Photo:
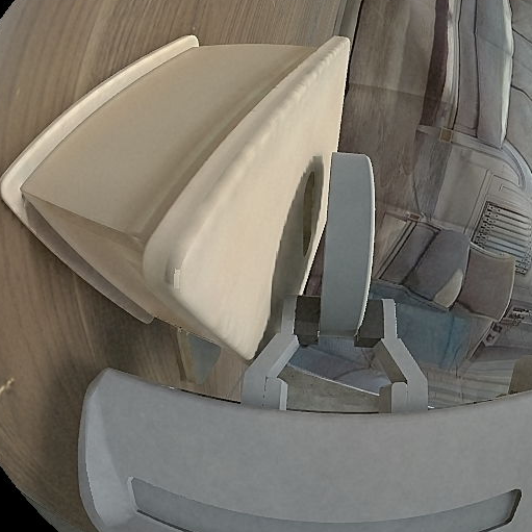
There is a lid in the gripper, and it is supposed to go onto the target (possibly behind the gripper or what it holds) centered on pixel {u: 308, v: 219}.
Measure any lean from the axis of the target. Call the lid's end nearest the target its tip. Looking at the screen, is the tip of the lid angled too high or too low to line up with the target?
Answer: Too low

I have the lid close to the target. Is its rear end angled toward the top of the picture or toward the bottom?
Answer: Top

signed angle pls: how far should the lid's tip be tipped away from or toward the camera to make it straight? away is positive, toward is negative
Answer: +4°

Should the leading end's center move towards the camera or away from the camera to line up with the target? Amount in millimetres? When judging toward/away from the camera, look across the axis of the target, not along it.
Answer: Can't tell exactly from this view: probably between 3.0 mm towards and 11.0 mm away. A closer look or another angle would help.

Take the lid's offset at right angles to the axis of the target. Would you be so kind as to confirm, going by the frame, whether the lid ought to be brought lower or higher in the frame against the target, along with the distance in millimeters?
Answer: Higher, 9.6 mm

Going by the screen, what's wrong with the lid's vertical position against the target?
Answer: It's low
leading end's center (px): (326, 243)
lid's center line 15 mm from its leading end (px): (357, 246)
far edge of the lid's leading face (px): (327, 242)
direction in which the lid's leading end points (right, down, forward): [-1.00, -0.07, 0.04]
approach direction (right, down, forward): [-0.96, -0.24, 0.10]
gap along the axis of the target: 12.7 mm
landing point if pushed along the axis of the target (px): (301, 237)
